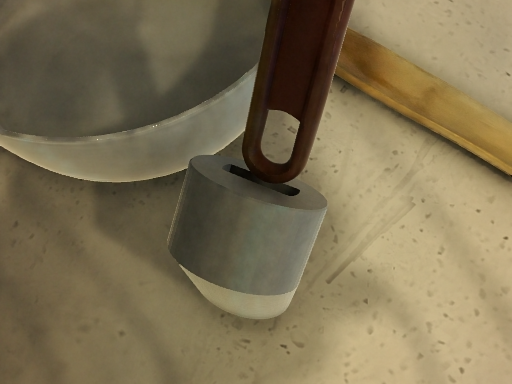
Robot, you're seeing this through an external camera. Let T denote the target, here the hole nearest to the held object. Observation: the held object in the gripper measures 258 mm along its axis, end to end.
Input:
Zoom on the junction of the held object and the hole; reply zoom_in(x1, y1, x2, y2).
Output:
zoom_in(120, 0, 400, 280)
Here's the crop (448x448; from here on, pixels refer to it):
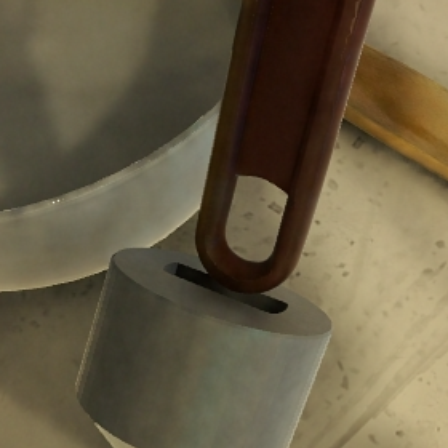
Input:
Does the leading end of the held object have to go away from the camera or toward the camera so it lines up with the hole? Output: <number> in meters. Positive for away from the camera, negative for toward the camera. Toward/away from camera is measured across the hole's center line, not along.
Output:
0.003
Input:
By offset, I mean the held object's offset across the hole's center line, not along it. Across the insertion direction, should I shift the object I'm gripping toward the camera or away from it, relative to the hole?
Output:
I should shift it away from the camera.
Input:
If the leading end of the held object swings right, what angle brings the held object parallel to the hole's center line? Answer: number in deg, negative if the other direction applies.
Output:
-4
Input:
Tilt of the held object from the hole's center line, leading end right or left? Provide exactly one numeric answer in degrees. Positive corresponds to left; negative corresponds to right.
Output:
-4
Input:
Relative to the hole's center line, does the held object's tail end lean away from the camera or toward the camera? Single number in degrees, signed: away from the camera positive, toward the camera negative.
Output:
-14
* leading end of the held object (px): [236, 288]
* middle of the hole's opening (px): [224, 287]
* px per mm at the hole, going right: 5.0
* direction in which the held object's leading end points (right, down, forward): [-0.21, 0.85, 0.48]
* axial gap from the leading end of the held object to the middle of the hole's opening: 0.001 m
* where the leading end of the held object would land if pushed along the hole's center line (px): [234, 295]
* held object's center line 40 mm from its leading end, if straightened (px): [304, 83]
